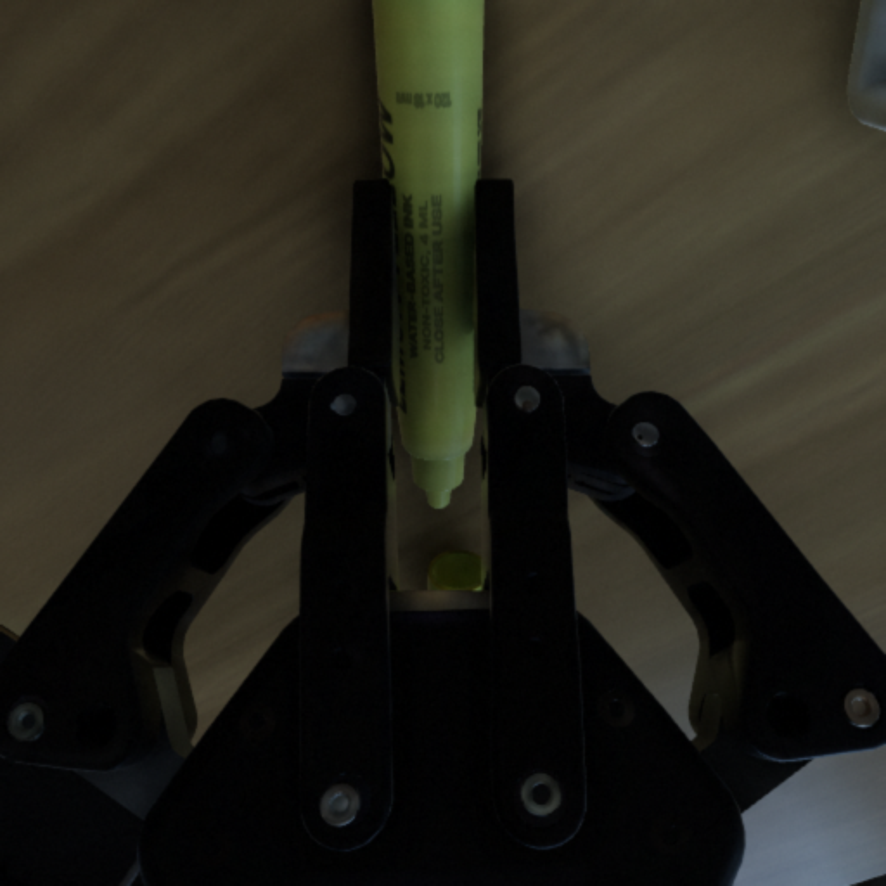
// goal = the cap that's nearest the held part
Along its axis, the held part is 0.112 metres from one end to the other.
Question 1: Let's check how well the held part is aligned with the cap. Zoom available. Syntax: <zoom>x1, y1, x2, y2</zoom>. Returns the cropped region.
<zoom>340, 370, 600, 630</zoom>
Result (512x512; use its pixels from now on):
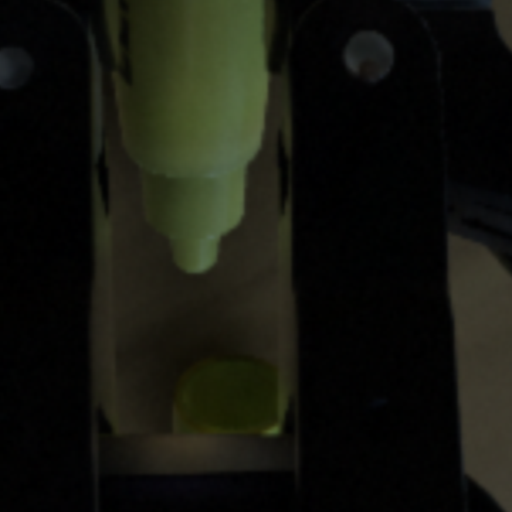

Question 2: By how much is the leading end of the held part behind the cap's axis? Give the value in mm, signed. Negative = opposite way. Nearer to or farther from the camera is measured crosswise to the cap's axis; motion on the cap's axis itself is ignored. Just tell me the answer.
-0.2
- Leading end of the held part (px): (195, 272)
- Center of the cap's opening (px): (233, 394)
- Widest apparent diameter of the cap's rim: 98 px
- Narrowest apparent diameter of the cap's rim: 69 px
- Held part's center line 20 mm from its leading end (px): (192, 133)
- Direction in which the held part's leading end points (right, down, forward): [0.01, 0.84, 0.55]
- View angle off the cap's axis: 47°
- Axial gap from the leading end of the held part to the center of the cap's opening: 20.4 mm
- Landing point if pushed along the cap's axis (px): (199, 395)
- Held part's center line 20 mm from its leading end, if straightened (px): (190, 135)
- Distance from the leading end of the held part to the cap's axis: 4.5 mm
